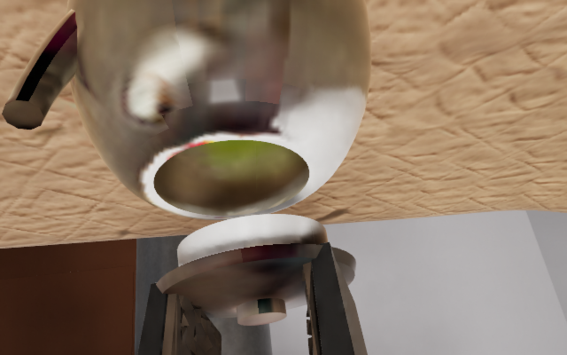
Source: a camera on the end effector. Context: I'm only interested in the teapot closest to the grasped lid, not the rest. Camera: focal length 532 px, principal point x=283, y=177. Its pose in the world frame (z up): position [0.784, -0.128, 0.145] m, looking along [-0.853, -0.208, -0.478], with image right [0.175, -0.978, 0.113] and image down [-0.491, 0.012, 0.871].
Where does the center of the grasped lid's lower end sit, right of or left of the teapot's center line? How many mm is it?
right, 3.6 mm
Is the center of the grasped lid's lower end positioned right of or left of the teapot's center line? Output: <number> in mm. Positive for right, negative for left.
3.6
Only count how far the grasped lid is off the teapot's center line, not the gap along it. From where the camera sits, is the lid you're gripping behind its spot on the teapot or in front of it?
In front
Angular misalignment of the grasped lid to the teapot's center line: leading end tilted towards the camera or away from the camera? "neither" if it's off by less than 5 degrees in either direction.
neither
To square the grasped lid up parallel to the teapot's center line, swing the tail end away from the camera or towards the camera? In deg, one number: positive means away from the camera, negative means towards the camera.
-1
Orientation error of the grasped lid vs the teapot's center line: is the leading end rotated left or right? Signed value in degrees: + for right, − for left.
-2
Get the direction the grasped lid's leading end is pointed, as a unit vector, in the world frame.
[0.02, 0.04, -1.00]
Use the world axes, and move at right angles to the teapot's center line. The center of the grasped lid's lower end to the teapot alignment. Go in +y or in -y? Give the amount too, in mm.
+y, 3.2 mm
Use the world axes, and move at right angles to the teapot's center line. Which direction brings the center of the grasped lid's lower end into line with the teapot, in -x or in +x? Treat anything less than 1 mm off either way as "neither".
-x
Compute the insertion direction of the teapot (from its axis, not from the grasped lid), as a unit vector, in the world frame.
[0.00, 0.00, -1.00]
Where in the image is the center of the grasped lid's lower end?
x=252, y=245
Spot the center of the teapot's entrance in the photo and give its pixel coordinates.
x=233, y=182
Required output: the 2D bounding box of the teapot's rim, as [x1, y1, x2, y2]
[154, 139, 309, 215]
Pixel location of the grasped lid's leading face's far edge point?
x=254, y=268
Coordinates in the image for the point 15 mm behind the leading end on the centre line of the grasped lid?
x=261, y=308
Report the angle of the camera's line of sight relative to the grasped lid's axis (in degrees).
70 degrees
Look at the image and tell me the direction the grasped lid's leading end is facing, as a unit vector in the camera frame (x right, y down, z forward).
[-0.15, -0.88, 0.45]
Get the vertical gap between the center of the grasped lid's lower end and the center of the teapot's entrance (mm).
18.4 mm
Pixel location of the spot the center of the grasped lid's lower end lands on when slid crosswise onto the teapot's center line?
x=238, y=249
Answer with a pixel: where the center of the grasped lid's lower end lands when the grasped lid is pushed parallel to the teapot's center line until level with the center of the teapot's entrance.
x=246, y=177
